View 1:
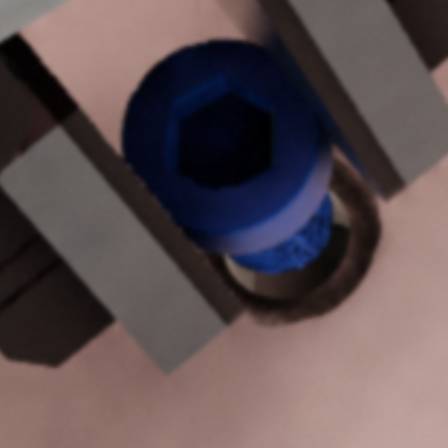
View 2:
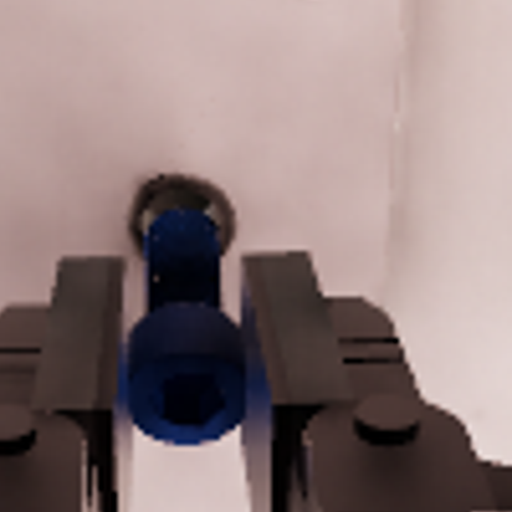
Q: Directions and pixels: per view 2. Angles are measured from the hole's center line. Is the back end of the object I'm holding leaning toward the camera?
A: No.
